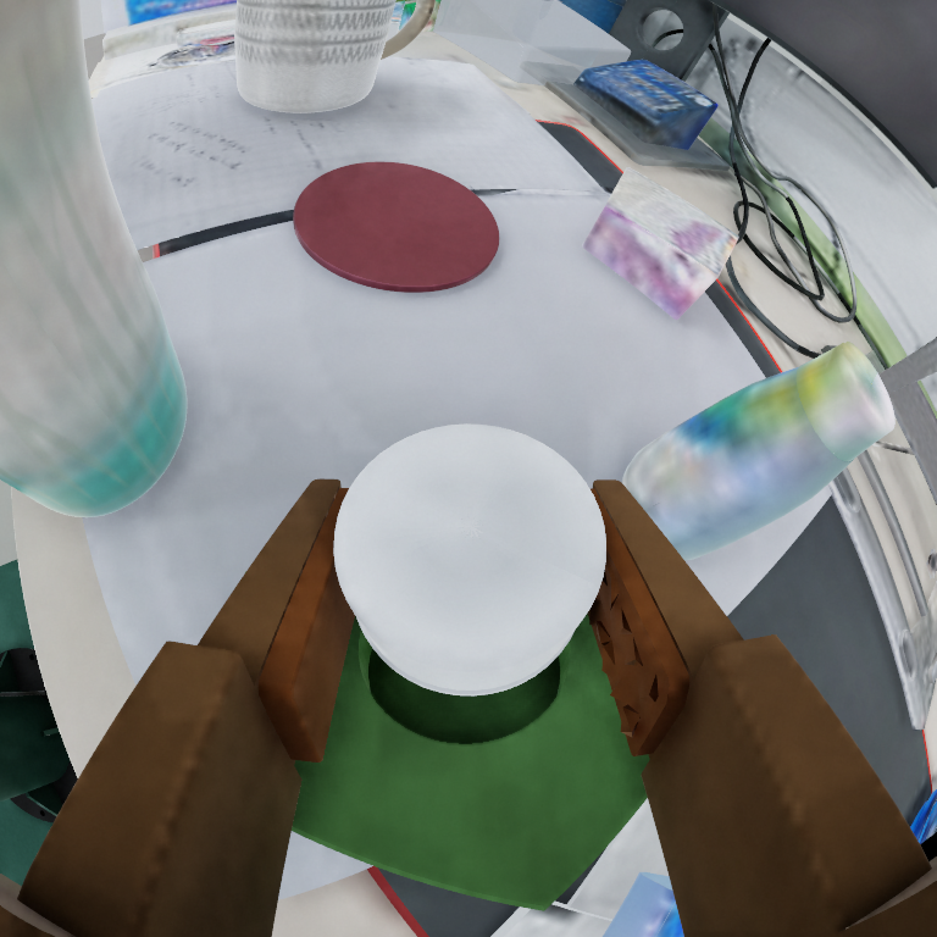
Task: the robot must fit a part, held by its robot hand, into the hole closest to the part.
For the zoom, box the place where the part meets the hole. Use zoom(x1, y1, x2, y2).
zoom(240, 390, 670, 820)
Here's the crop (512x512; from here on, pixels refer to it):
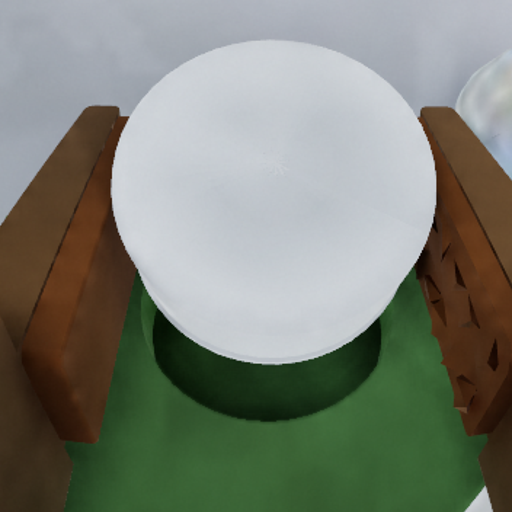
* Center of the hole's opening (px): [267, 299]
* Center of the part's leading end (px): [271, 229]
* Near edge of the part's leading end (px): [270, 365]
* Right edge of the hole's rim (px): [392, 297]
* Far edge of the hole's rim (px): [268, 200]
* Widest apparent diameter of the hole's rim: 253 px
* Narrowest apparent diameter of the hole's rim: 220 px
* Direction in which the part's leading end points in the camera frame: [-0.02, 0.57, 0.82]
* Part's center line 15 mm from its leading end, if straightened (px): [273, 135]
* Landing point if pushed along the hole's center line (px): [270, 296]
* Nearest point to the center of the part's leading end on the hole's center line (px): [267, 233]
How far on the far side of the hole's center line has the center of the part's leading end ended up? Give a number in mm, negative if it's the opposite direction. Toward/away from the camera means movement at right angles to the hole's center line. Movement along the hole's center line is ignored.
0.6
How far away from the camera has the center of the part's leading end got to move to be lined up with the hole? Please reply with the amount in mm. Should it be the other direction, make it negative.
-0.6
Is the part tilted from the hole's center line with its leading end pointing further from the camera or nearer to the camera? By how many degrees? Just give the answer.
Further, 14 degrees
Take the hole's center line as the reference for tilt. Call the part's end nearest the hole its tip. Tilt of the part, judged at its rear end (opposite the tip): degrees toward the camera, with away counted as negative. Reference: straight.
14°
